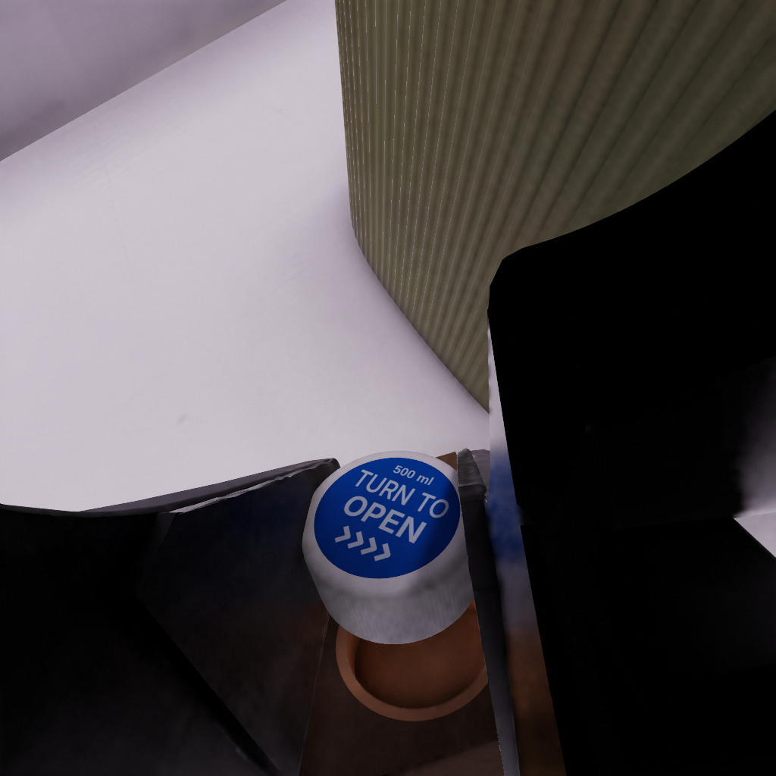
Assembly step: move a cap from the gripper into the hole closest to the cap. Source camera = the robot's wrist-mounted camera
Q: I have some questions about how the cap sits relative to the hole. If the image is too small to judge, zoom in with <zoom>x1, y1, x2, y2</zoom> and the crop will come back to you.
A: <zoom>200, 366, 610, 776</zoom>
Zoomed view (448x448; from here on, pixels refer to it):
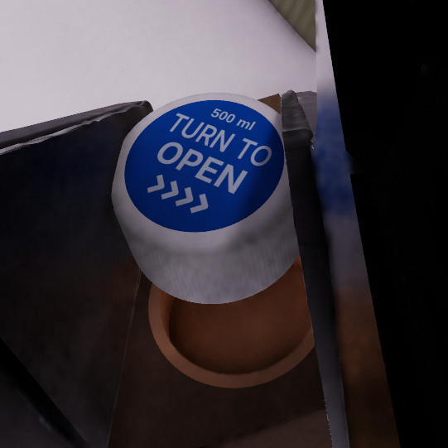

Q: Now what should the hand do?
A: Swing the cap's rear end 6 degrees away from the camera, pivoting on its leading end. Shift the cap 5 mm away from the camera. Then push it straight in.

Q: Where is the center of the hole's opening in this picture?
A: [237, 291]

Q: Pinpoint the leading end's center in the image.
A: [217, 214]

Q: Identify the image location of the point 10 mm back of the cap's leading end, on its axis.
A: [208, 178]

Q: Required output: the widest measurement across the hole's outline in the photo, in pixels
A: 161 px

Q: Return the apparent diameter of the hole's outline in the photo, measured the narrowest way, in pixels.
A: 146 px

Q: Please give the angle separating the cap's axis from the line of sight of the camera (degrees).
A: 34 degrees

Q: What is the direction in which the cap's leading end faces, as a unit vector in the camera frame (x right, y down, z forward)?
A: [0.16, 0.77, 0.62]

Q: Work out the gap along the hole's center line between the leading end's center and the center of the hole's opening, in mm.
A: 30 mm

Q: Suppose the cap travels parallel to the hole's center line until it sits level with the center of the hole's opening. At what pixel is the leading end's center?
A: [242, 314]
